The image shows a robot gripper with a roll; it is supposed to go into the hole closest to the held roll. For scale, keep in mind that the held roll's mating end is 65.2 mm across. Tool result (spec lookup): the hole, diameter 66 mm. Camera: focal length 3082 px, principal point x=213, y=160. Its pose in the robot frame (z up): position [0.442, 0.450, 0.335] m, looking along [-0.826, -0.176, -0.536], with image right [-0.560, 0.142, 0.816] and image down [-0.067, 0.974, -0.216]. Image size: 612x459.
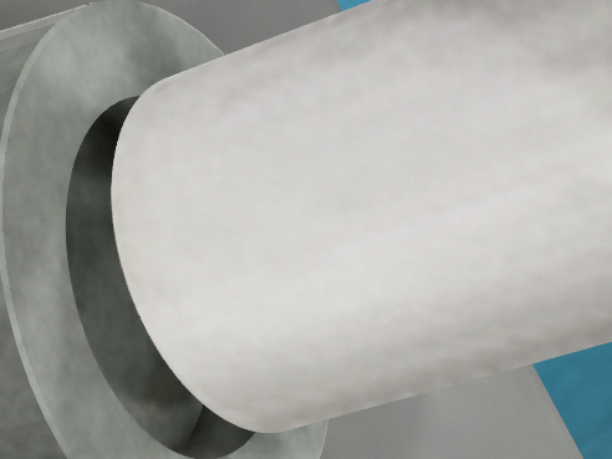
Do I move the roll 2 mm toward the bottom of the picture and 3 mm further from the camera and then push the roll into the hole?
No. Tilt the roll's back end 4° toward the bottom of the picture, pivoting on its leading end. Then make that move, and guide it straight in.
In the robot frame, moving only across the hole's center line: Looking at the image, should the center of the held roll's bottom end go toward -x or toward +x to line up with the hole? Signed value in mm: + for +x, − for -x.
-3
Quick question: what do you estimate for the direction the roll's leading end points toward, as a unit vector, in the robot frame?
[-0.04, 0.06, -1.00]
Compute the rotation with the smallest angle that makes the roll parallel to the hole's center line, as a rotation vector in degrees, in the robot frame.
[-4, -3, 0]
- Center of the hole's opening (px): x=179, y=276
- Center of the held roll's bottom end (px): x=228, y=253
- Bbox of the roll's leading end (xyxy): [108, 75, 339, 432]
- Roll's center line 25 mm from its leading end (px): x=343, y=214
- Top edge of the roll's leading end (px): x=174, y=76
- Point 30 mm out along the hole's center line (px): x=319, y=242
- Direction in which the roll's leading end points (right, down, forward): [-0.78, 0.28, 0.56]
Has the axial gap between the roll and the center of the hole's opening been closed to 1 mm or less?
No
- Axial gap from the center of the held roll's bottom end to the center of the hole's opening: 13 mm
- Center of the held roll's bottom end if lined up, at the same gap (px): x=240, y=261
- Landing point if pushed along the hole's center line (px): x=167, y=268
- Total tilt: 5°
